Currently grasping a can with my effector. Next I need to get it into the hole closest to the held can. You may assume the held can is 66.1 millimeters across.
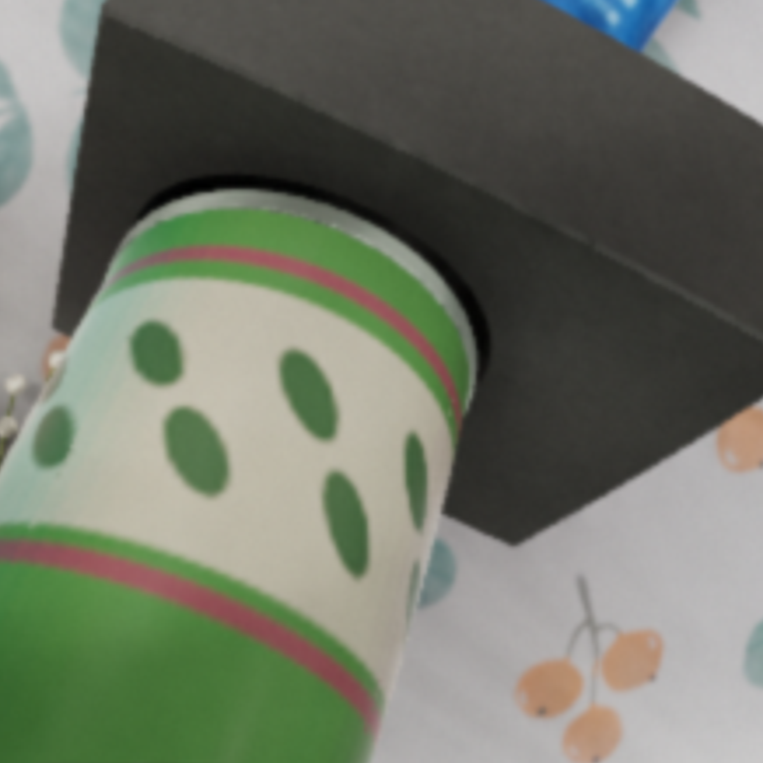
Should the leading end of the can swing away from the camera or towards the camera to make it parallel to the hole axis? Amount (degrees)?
Towards, 9°
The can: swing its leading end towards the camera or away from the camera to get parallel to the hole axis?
Towards
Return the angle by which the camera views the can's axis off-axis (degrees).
51°
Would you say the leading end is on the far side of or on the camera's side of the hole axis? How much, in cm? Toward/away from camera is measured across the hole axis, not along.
Camera's side, 0.56 cm
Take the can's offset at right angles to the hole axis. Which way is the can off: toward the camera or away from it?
Toward the camera, 5.6 mm.
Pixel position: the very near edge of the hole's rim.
(351, 200)
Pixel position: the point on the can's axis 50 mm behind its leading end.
(190, 585)
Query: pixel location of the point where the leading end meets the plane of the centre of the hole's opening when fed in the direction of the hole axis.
(307, 292)
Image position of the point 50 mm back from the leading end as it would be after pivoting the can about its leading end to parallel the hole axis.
(172, 597)
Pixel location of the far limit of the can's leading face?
(247, 435)
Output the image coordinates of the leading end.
(288, 338)
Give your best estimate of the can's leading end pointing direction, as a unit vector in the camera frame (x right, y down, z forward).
[0.36, -0.70, 0.61]
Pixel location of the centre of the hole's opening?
(305, 309)
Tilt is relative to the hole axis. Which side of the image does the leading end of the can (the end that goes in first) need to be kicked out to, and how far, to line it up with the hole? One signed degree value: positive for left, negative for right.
-2°
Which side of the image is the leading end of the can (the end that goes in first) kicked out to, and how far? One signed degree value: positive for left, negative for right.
2°
